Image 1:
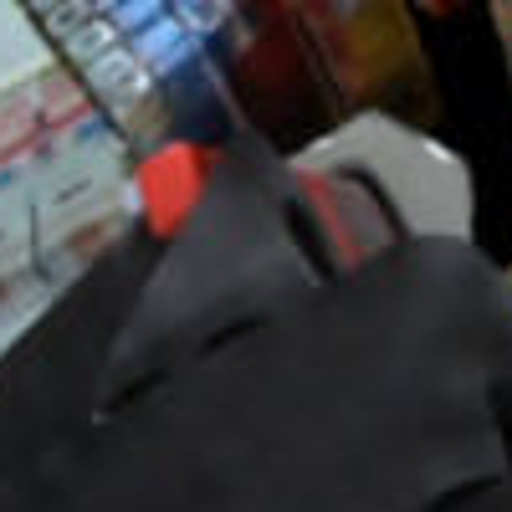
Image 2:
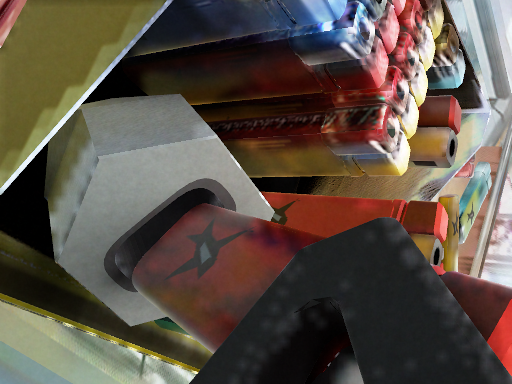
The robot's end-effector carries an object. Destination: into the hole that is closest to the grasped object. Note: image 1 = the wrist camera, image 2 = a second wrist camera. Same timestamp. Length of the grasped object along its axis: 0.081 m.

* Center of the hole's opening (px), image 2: (171, 236)
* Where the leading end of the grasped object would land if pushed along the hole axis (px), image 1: (370, 233)
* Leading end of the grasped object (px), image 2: (176, 249)
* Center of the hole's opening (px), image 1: (370, 232)
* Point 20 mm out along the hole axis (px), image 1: (366, 249)
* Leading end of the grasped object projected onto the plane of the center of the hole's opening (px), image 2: (170, 236)
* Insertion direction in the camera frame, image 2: [-0.35, -0.41, 0.84]
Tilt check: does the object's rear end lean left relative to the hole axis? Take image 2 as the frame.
No
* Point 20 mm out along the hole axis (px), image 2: (195, 286)
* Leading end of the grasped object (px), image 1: (369, 238)
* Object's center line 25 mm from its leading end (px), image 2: (228, 276)
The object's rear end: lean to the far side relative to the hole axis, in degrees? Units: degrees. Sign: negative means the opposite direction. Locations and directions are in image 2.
-14
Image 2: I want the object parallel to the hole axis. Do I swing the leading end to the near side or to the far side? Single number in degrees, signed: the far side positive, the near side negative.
-14
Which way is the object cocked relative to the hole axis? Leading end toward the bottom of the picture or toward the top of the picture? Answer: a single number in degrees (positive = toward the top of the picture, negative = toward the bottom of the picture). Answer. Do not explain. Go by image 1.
-10
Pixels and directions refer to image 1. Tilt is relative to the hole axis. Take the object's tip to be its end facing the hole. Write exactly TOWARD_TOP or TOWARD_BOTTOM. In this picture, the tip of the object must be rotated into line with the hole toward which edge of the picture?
TOWARD_TOP
